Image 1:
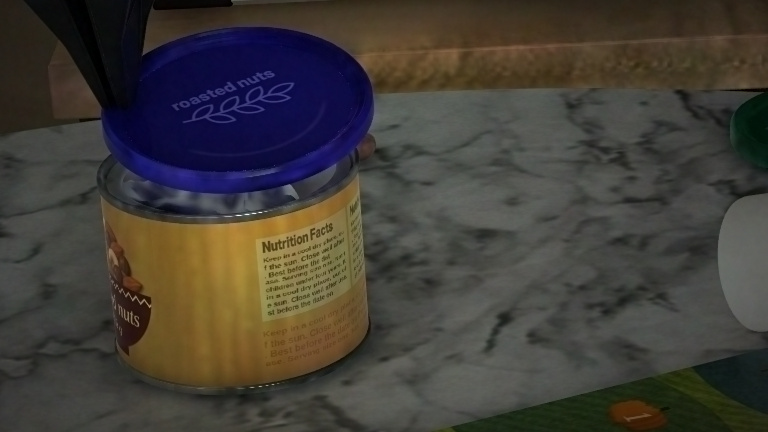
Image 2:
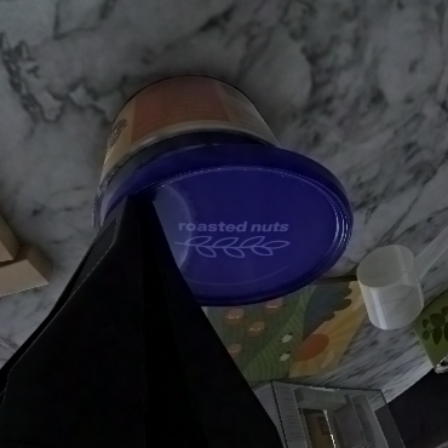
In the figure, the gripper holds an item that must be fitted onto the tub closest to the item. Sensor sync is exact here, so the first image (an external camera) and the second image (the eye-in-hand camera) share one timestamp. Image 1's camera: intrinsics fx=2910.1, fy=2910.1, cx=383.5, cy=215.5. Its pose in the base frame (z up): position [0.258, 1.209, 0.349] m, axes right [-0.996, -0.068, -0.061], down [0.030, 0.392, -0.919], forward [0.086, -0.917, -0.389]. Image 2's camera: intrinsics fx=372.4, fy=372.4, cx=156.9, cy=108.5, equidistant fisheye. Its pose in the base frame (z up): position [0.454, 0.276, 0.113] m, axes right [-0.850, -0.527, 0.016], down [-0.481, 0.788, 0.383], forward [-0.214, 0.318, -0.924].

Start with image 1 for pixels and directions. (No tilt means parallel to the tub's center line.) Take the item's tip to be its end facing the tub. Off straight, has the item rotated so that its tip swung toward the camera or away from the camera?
Away from the camera

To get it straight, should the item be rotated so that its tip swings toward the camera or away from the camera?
Toward the camera

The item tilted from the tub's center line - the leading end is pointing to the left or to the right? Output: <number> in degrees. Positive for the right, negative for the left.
0.5

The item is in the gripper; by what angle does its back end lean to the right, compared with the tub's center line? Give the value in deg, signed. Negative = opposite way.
-0.5

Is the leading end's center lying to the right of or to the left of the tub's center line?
right

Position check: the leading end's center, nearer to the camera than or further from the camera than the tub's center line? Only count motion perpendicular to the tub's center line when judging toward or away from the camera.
further
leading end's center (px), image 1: (238, 116)
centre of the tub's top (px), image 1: (228, 164)
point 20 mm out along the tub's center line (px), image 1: (222, 106)
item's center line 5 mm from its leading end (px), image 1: (237, 103)
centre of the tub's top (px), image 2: (202, 226)
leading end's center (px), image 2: (228, 237)
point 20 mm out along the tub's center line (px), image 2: (208, 263)
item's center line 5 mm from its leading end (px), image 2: (229, 249)
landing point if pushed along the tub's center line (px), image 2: (222, 214)
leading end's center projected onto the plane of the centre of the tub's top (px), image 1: (241, 153)
